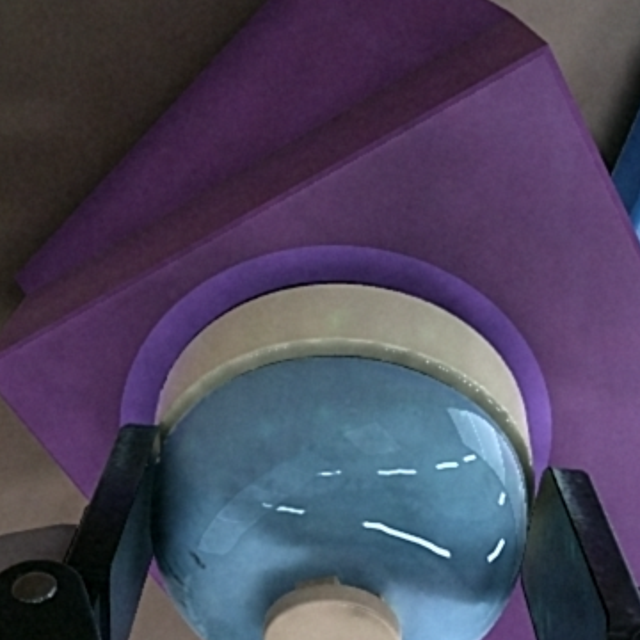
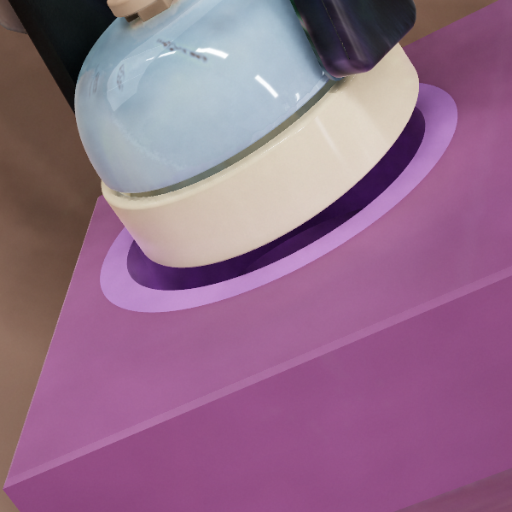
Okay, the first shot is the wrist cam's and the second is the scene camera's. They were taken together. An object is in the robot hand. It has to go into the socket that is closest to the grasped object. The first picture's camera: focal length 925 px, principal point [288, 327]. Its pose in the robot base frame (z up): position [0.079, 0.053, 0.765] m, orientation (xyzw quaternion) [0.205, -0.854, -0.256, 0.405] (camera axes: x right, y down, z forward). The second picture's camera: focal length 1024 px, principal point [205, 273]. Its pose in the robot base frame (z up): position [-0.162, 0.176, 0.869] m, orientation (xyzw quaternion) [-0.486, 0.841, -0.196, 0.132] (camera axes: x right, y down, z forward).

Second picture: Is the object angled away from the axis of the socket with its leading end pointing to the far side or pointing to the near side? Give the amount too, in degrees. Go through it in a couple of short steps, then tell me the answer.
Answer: If it were straight, the object would be seen about 71° from end-on
It's seen about 67° from end-on
Its rear end leans 71 - 67 = 4° to the near side, so its leading end points to the far side
Answer: Far side, 4°

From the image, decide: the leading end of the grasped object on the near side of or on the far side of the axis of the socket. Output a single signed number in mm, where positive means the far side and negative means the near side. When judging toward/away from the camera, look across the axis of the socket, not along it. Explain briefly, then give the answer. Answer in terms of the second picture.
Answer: The second picture: leading end at [272, 155], socket at [269, 187]
The first picture: leading end at [339, 440], socket at [333, 445]
Let g be the gap along the axis, d the offset away from the second picture's camera, and s the offset to the right in the second picture
s ≈ 3.6 mm
In the second picture it looks 5.5 mm out along the axis: 0.93 g + 0.36 d = 5.5
In the first picture it looks -0.9 mm out along the axis: 0.56 g - 0.64 d - 0.52 s = -0.9
Solving: g = 4.9 mm, d = 2.7 mm
Answer: 2.7

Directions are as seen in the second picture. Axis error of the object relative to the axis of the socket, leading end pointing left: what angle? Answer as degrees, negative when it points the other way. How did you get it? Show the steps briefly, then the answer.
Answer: Leading end at [272, 155]
30 mm back along its center line: [192, 37]
If it were straight, that would be at [204, 27]
The difference has a component of 14.7 px left
At about 5.18 px/mm, that's 14.7 / 5.18 = 2.8 mm
Its rear end leans asin(2.8 / 30) = 5° that way, so its leading end points right
Answer: -5
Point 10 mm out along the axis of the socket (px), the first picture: [333, 477]
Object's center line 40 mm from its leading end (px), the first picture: [332, 618]
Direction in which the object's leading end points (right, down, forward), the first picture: [0.07, -0.55, 0.83]
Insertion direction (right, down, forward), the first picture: [0.05, -0.45, 0.89]
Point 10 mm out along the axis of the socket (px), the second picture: [247, 147]
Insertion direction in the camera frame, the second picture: [0.47, 0.79, 0.39]
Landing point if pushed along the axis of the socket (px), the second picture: [282, 175]
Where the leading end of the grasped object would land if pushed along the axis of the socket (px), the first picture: [339, 426]

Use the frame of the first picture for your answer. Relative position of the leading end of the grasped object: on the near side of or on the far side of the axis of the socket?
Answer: Near side
